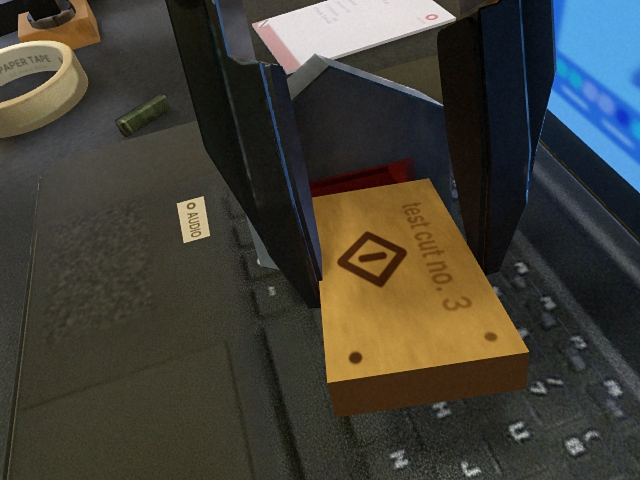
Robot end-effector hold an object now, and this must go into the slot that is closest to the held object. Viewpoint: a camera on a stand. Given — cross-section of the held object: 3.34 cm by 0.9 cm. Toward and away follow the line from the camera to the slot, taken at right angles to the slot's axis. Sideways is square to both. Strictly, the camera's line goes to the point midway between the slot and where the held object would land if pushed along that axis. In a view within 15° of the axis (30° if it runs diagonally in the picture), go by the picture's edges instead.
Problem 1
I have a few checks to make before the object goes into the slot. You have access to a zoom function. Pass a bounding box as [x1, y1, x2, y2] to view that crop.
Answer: [200, 130, 530, 460]
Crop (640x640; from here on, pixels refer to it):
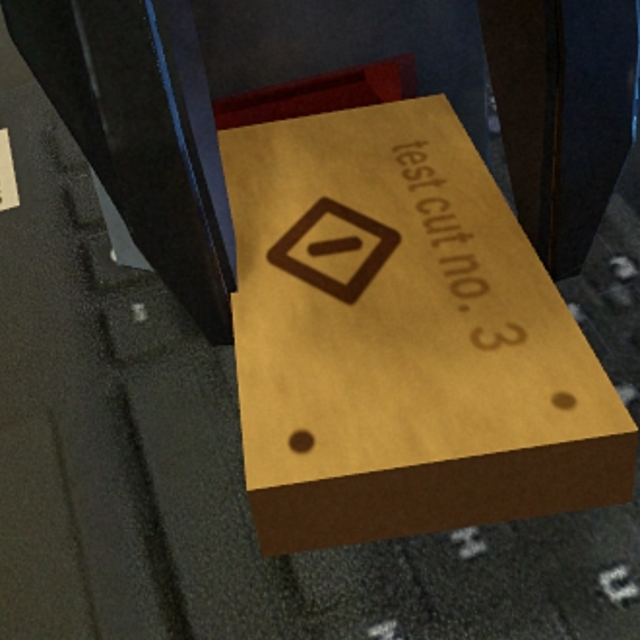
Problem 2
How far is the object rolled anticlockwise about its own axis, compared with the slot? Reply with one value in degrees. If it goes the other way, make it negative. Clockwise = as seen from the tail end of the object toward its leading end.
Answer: 0
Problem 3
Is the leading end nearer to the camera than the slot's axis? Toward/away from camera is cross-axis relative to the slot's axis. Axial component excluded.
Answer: No
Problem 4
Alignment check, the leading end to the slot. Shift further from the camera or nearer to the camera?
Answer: Nearer
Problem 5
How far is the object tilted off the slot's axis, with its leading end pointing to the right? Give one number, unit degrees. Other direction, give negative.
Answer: 7
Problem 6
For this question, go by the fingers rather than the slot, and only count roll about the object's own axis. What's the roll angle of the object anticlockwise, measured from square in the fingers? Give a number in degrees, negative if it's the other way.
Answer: -1
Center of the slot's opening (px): (290, 120)
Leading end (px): (333, 138)
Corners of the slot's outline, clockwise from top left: (171, 113), (398, 60), (404, 126), (186, 178)
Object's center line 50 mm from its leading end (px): (399, 359)
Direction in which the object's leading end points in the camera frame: [-0.04, -0.52, 0.85]
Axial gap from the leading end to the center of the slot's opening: 7.5 mm
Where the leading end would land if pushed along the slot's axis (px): (320, 119)
